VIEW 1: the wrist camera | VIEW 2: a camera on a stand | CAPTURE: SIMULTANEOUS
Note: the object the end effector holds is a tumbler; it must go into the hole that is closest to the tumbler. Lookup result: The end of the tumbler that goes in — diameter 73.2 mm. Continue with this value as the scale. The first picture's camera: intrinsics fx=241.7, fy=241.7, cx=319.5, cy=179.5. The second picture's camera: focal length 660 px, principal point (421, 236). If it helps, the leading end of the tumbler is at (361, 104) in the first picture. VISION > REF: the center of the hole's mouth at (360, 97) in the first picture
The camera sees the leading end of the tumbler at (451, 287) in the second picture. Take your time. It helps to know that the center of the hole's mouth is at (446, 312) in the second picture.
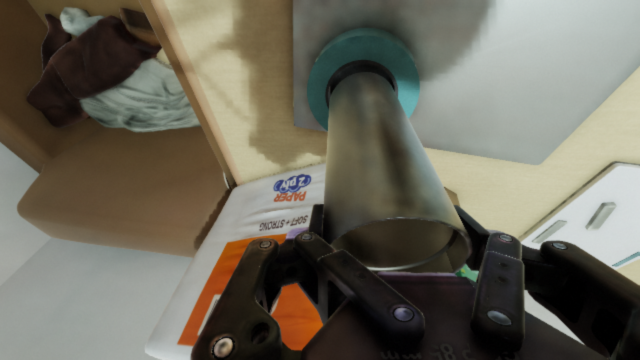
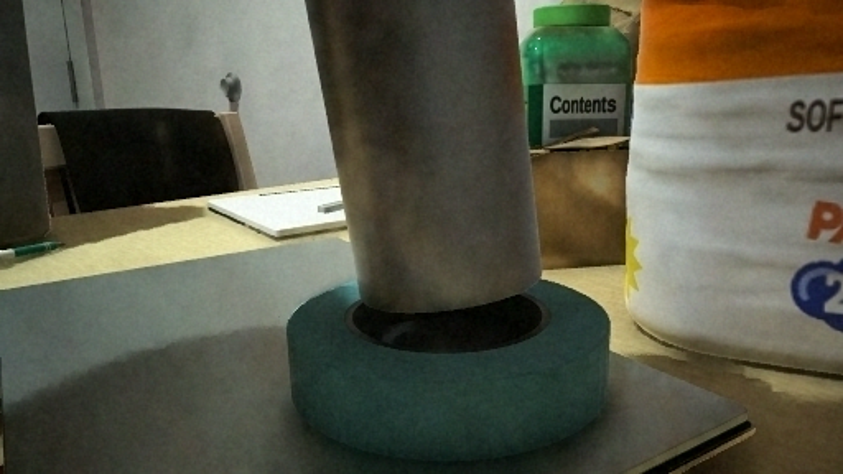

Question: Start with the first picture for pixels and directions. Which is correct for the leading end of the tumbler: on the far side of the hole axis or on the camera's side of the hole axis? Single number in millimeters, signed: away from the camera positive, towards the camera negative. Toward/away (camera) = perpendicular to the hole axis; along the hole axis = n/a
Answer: 4.0

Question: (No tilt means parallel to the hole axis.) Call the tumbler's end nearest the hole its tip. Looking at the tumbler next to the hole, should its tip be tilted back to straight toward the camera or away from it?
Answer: Its tip should be tilted back toward the camera.

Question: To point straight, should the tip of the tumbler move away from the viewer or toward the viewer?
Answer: toward
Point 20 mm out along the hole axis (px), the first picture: (359, 106)
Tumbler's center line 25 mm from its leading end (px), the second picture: (442, 225)
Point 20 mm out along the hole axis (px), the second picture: (445, 263)
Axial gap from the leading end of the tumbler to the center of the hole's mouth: 9.1 mm
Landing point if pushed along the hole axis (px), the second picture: (451, 308)
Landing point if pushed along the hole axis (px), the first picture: (361, 100)
